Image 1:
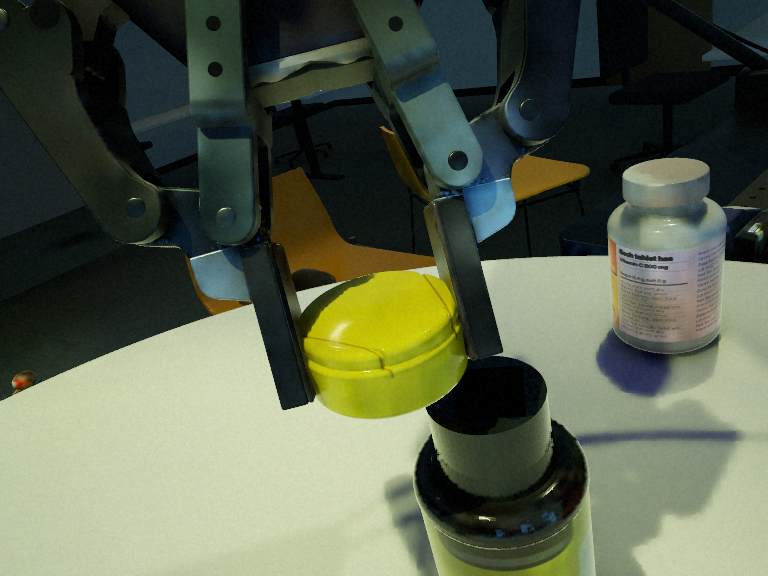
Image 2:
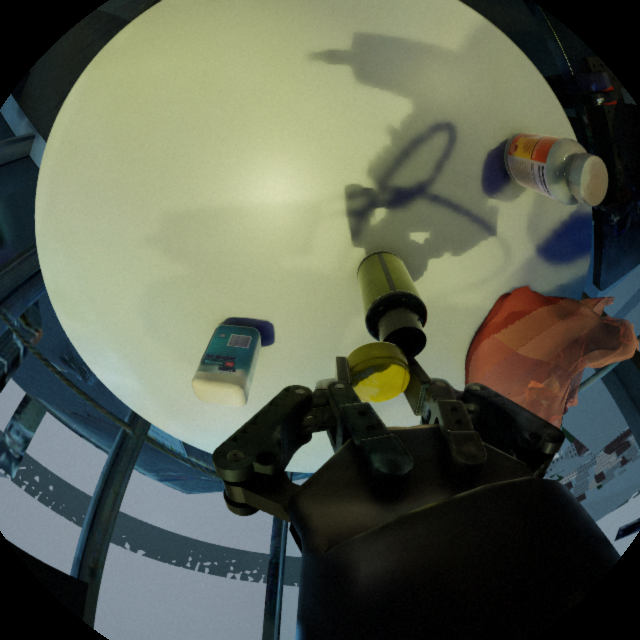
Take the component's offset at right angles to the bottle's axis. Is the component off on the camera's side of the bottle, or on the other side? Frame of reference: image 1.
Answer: the camera's side
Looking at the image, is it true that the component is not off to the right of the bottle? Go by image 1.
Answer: Yes
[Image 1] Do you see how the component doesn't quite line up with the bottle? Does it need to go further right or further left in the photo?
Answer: It needs to go further right.
